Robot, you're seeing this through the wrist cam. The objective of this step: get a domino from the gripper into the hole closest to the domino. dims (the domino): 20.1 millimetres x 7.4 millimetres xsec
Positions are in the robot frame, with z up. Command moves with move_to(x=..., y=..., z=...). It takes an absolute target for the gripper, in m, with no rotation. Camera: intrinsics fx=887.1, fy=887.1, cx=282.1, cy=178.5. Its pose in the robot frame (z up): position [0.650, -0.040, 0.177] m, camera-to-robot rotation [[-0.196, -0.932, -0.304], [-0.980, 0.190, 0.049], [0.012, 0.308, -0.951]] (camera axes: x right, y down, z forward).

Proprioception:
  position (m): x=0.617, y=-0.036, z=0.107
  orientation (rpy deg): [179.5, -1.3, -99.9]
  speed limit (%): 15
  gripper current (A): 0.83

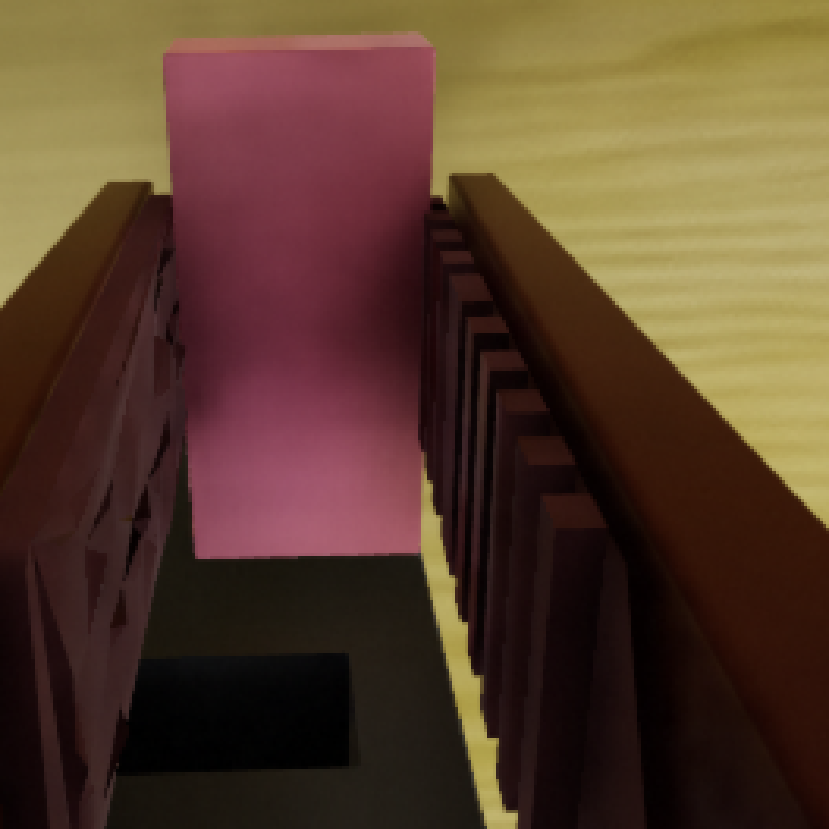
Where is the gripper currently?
x=0.617, y=-0.036, z=0.107
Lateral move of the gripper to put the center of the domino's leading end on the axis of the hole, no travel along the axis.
move_to(x=0.618, y=-0.028, z=0.113)
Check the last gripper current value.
0.83 A
